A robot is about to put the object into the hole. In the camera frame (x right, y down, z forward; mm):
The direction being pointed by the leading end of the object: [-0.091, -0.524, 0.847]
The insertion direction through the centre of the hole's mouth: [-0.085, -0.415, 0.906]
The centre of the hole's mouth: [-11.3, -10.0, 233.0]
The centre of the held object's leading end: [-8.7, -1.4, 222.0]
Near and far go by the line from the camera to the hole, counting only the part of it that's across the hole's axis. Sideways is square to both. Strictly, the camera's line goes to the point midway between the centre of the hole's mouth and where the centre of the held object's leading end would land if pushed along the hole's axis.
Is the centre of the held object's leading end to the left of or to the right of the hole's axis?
right

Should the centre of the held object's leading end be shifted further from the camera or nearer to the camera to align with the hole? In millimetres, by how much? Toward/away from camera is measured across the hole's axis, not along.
nearer, 3.4 mm

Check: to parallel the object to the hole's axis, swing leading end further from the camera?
yes
